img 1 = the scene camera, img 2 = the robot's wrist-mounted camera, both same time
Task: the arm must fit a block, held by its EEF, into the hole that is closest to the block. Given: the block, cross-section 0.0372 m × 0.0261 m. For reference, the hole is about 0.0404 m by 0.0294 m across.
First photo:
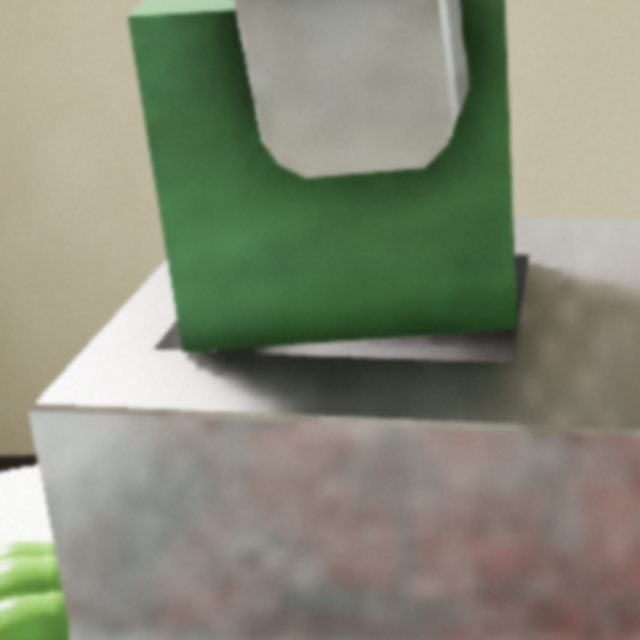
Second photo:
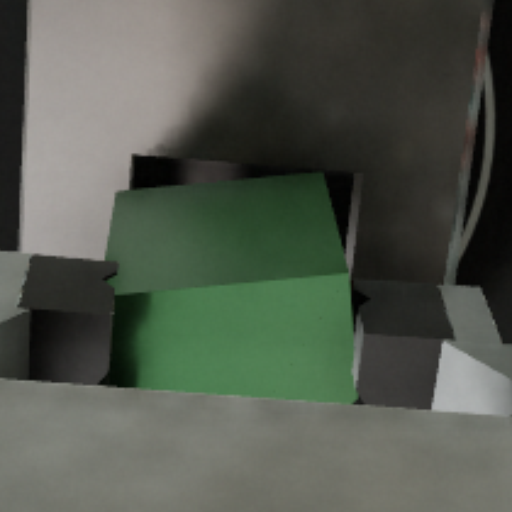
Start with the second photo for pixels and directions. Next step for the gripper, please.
Roll the block 10° clockwise, as seen from its tail end. Then push it straight in.
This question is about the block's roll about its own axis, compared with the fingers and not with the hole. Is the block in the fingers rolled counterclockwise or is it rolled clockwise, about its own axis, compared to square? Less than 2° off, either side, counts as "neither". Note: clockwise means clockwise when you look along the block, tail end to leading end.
Counterclockwise
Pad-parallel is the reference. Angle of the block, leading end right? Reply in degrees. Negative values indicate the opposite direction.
0
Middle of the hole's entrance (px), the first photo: (356,298)
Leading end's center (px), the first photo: (354,289)
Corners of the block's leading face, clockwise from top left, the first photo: (217,256), (496,237), (517,328), (182,353)
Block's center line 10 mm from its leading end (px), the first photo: (347,213)
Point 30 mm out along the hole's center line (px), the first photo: (340,56)
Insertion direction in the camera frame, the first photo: [0.03, 0.93, 0.36]
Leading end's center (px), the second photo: (233,318)
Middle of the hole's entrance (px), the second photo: (233,314)
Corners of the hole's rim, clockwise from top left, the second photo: (131,154), (363,173), (329,462), (112,446)
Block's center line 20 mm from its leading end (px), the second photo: (236,380)
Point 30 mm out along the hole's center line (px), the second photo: (235,404)
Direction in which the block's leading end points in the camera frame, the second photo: [-0.03, -0.38, 0.93]
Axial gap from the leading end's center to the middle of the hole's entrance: 1.1 mm
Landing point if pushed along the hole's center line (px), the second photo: (232,315)
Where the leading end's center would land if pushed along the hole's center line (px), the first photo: (354,297)
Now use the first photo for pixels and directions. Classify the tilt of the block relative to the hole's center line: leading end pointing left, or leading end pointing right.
Right
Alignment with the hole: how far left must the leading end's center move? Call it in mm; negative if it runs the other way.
-0.2
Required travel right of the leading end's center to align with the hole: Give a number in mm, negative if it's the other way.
+0.2
